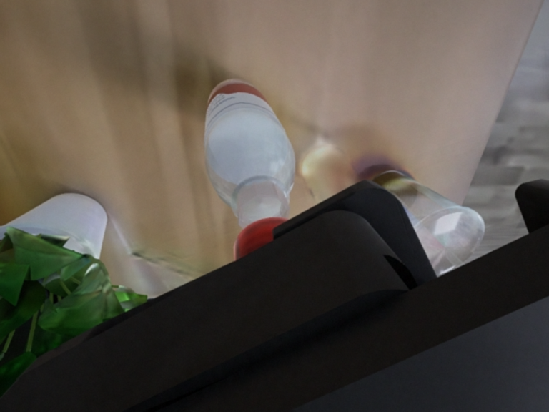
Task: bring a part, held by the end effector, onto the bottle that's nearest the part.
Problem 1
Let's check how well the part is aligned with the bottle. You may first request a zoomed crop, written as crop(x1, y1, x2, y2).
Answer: crop(230, 140, 370, 280)
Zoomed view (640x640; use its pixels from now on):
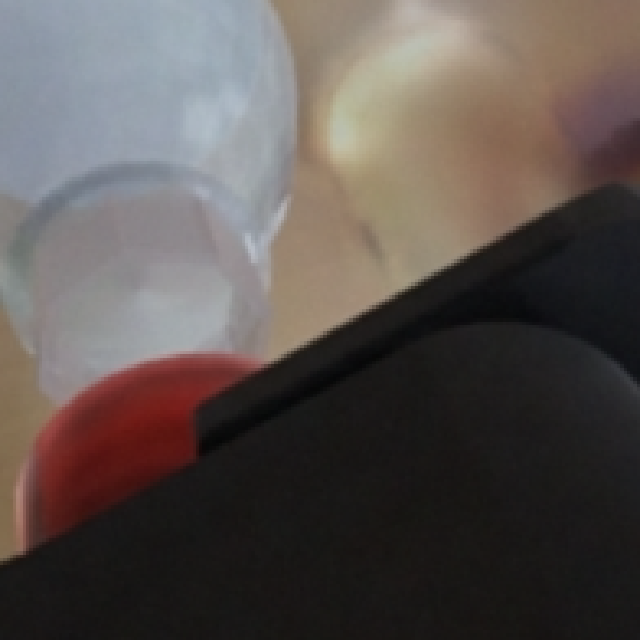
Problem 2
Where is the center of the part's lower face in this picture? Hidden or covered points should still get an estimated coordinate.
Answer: (191, 495)
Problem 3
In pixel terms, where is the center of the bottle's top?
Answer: (155, 351)
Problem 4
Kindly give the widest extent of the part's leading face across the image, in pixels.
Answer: 345
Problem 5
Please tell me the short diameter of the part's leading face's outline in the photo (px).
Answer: 262
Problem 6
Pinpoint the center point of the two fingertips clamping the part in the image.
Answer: (208, 532)
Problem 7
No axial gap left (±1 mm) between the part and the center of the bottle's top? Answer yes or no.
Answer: No
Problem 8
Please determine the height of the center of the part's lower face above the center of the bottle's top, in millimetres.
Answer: 27.3
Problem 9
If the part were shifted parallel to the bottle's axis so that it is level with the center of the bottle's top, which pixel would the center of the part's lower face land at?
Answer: (150, 336)
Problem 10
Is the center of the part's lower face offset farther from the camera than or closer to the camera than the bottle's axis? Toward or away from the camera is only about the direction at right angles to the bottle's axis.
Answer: Closer
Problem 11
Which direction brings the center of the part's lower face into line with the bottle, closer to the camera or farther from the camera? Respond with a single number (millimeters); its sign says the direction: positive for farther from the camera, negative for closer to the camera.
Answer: 2.1
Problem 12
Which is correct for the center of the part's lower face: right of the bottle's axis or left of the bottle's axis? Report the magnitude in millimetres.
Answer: 0.1 mm left
